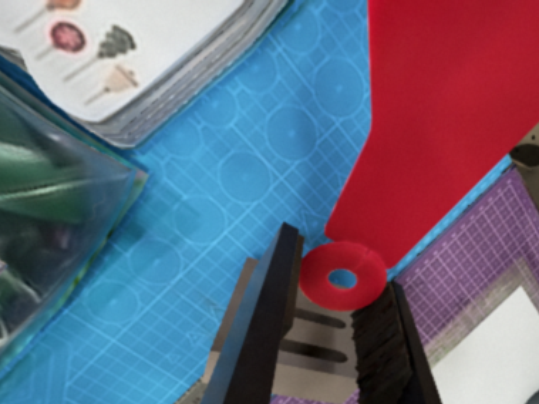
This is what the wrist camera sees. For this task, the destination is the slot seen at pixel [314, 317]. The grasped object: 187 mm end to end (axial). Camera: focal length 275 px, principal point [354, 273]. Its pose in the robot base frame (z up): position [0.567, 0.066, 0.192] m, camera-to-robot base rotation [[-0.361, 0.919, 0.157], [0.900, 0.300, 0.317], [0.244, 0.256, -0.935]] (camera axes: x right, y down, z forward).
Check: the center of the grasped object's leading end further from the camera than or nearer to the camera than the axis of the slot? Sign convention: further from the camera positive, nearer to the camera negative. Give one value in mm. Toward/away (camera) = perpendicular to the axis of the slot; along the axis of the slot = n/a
-18.1
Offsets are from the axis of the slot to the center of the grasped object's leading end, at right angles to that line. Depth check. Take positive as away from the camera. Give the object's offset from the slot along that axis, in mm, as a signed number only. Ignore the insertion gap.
-18.1
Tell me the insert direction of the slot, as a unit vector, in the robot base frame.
[0.89, 0.00, -0.46]
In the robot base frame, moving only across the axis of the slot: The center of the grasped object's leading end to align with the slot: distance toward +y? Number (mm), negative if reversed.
3.6
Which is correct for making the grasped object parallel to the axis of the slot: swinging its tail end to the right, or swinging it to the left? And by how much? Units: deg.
0°
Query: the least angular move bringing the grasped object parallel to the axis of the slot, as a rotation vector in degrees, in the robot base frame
[1, 3, 1]
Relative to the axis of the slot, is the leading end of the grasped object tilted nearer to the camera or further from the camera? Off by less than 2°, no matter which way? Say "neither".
Nearer
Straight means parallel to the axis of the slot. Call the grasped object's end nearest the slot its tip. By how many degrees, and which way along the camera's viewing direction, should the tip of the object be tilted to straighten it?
3° away from the camera
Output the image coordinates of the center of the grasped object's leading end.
[325, 308]
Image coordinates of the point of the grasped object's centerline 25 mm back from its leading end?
[349, 268]
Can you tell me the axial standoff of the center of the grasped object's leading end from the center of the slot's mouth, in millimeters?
28.0
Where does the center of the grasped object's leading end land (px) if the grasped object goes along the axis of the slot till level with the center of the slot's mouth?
[305, 341]
